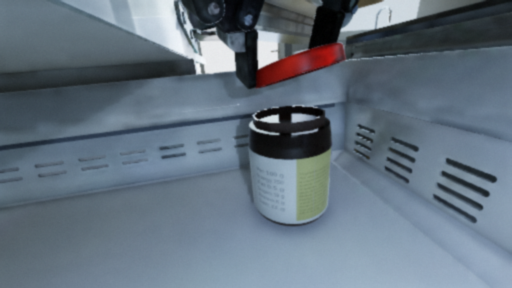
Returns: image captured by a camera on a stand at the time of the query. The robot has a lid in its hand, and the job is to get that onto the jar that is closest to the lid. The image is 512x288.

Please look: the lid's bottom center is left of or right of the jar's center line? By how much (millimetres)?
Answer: Right, 8 mm
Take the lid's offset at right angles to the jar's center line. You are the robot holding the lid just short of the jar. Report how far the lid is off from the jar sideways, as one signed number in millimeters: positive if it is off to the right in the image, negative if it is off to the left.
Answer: +8 mm
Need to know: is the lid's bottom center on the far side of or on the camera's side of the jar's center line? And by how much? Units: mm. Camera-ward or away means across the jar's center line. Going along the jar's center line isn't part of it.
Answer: Unclear from this view: somewhere between 9 mm to the camera's side and 5 mm to the far side. I'd look again from closer, or from another side.
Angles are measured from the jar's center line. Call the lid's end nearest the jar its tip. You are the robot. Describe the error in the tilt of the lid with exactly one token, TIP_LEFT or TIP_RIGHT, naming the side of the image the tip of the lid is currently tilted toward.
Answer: TIP_RIGHT
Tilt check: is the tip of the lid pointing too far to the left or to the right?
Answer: right
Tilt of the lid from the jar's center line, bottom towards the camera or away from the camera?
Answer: Towards
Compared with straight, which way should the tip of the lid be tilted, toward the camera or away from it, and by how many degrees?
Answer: Away from the camera, 5°
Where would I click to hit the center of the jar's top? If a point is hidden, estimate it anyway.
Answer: [288, 112]
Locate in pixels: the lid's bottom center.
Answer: [298, 75]
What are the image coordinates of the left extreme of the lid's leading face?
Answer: [256, 89]
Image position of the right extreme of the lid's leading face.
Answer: [344, 60]
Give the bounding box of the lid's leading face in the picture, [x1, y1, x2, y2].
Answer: [255, 59, 346, 89]
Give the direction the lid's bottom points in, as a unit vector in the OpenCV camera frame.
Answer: [0.29, 0.93, 0.24]
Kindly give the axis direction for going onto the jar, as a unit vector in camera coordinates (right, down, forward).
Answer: [0.08, 0.93, 0.37]
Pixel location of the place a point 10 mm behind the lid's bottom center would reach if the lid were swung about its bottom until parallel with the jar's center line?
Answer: [298, 60]
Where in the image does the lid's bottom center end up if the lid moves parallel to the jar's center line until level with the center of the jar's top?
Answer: [297, 113]
